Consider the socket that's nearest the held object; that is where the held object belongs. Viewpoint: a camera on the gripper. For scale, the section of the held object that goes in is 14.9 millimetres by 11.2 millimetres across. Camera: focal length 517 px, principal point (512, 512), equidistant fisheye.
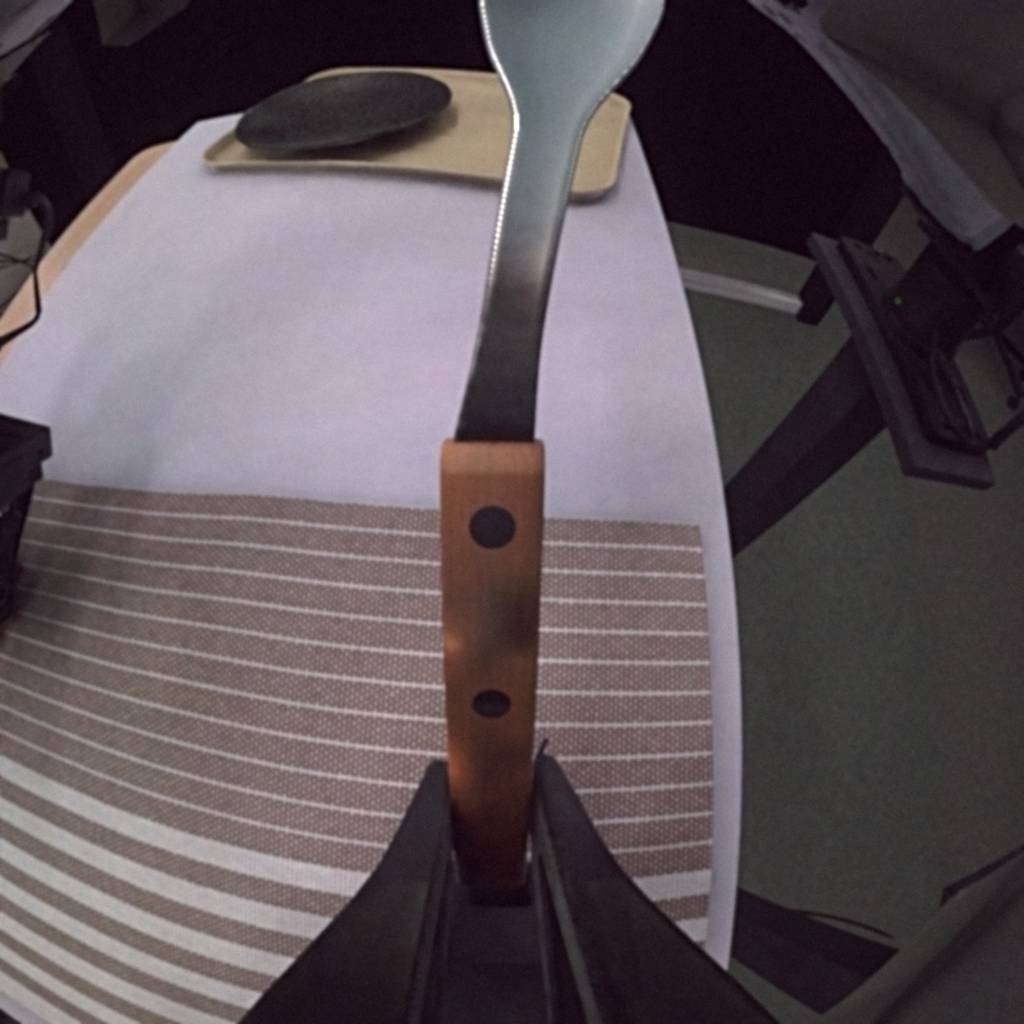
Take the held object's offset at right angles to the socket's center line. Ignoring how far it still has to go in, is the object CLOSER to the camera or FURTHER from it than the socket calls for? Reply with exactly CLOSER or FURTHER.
CLOSER
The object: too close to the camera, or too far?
Too close
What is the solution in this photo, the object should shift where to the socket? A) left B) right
B
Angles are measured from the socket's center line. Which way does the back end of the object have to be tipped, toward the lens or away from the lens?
Away from the lens
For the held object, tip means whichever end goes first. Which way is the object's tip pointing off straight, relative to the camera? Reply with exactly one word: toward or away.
away
